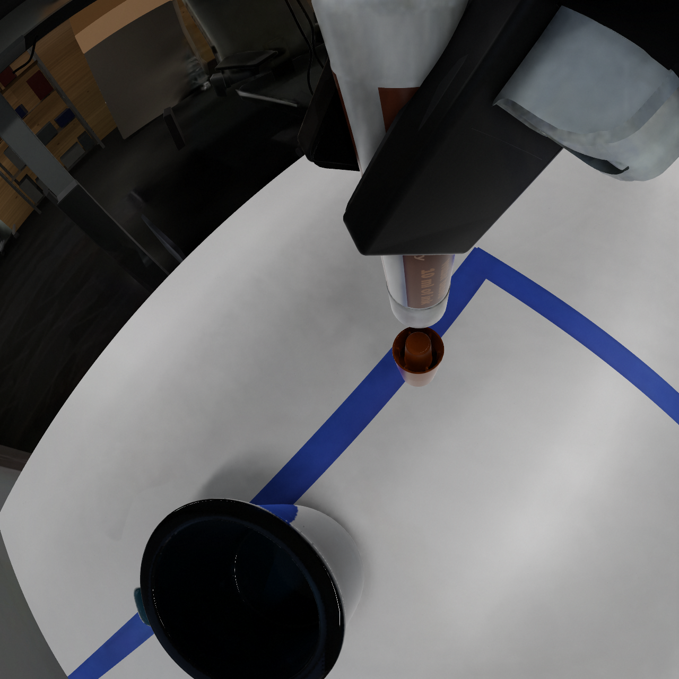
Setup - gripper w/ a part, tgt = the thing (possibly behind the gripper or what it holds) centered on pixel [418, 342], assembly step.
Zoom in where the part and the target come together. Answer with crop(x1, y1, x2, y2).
crop(330, 180, 520, 370)
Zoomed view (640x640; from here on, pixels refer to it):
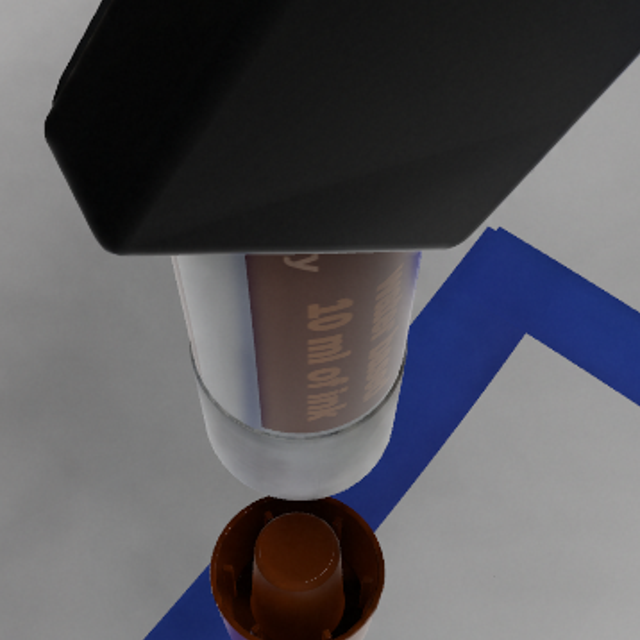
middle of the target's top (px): (297, 548)
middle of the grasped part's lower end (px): (299, 411)
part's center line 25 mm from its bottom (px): (297, 286)
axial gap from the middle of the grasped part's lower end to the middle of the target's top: 13.2 mm
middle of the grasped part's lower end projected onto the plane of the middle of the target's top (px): (300, 476)
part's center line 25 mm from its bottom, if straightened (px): (294, 244)
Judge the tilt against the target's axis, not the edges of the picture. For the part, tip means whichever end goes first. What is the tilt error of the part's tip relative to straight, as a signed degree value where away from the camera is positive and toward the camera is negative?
+9°
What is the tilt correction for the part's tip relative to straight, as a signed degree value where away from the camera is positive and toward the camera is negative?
-9°
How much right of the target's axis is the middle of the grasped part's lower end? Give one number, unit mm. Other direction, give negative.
0.4
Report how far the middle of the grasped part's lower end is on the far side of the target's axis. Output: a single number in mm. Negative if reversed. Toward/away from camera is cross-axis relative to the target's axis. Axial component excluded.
8.2
